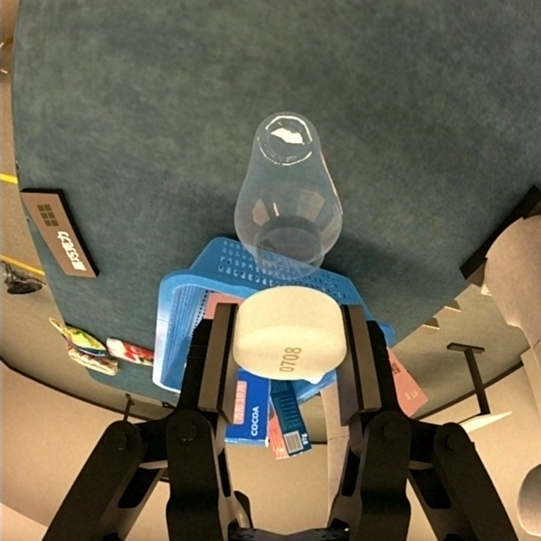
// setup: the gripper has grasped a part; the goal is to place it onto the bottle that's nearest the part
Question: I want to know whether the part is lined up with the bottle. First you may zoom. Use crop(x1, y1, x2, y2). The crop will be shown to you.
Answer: crop(140, 170, 390, 420)
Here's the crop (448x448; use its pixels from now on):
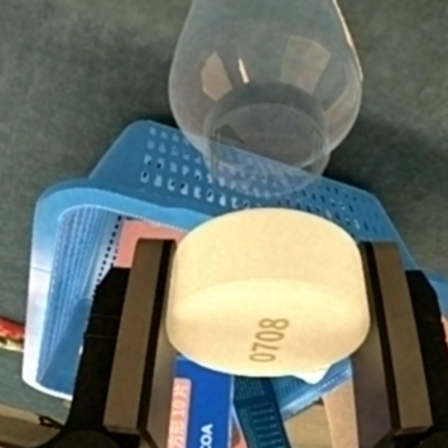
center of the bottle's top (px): (266, 175)
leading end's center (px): (266, 264)
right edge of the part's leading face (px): (358, 262)
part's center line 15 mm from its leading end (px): (267, 334)
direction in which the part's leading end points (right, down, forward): [0.03, -0.72, 0.69]
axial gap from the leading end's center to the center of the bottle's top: 34.5 mm
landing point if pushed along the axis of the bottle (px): (265, 144)
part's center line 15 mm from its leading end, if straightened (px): (266, 334)

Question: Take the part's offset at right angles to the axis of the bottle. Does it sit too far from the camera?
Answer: No.
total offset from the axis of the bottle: 10.5 mm
